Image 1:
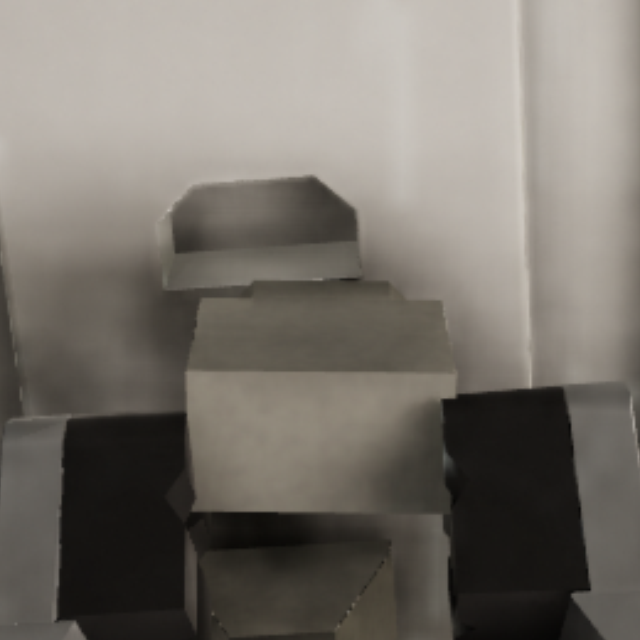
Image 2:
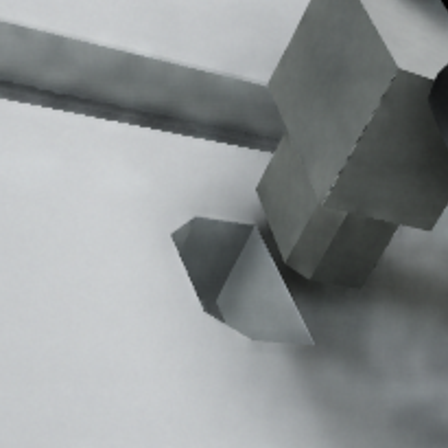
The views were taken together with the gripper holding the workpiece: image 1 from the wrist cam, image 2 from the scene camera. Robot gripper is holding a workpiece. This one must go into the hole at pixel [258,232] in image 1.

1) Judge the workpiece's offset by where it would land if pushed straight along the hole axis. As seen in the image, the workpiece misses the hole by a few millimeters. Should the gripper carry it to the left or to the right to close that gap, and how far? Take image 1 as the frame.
To the left, 6.3 mm

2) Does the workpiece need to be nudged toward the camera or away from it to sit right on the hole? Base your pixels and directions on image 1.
Toward it

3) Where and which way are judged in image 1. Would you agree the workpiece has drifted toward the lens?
No

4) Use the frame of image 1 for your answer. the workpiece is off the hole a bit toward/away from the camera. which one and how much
away, 7.4 mm
